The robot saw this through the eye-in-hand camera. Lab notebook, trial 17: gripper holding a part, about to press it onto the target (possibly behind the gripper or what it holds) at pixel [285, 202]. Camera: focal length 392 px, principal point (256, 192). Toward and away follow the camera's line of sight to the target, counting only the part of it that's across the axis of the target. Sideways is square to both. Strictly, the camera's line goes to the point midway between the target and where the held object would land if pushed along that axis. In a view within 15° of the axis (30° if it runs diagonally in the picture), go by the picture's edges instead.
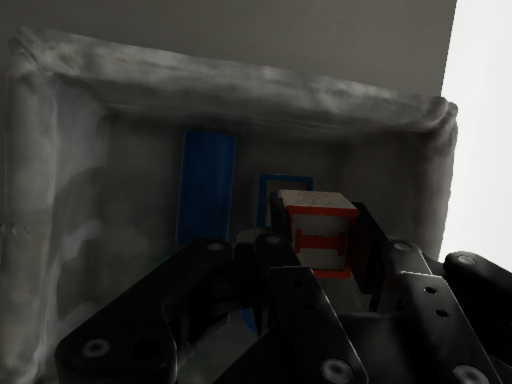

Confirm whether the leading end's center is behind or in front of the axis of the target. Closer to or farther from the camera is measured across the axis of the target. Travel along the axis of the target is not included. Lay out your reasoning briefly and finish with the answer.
Leading end at (306, 221), target at (285, 202)
Gap along the axis ≈ 26.5 mm
Pushed straight on, it lands at (292, 215)
Its miss has a component of 11.3 px away from the viewer
Scale that way ≈ 1.81 px/mm
Offset = 11.3 / 1.81 = 6.2 mm
Final answer: behind

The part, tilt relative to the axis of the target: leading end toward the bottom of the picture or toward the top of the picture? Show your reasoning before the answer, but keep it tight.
Leading end at (306, 221)
20 mm back along its center line: (314, 235)
If it were straight, that would be at (320, 227)
The difference has a component of 9.8 px toward the bottom of the picture
At about 2.38 px/mm, that's 9.8 / 2.38 = 4.1 mm
Its rear end leans asin(4.1 / 20) = 12° that way, so its leading end points toward the top of the picture
Final answer: up

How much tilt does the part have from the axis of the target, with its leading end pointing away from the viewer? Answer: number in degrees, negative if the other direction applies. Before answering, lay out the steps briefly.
Leading end at (306, 221)
20 mm back along its center line: (314, 235)
If it were straight, that would be at (320, 227)
The difference has a component of 3.0 px toward the viewer
At about 2.26 px/mm, that's 3.0 / 2.26 = 1.3 mm
Its rear end leans asin(1.3 / 20) = 4° that way, so its leading end points away from the viewer
Final answer: 4

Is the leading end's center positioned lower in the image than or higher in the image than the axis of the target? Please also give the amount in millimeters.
lower, 4.9 mm

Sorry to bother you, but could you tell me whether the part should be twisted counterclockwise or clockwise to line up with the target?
Clockwise

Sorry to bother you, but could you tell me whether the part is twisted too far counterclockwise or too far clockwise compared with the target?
Counterclockwise
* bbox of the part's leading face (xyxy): [273, 189, 340, 252]
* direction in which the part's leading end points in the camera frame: [-0.03, -0.22, 0.97]
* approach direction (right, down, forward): [-0.17, -0.06, 0.98]
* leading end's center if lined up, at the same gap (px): (298, 207)
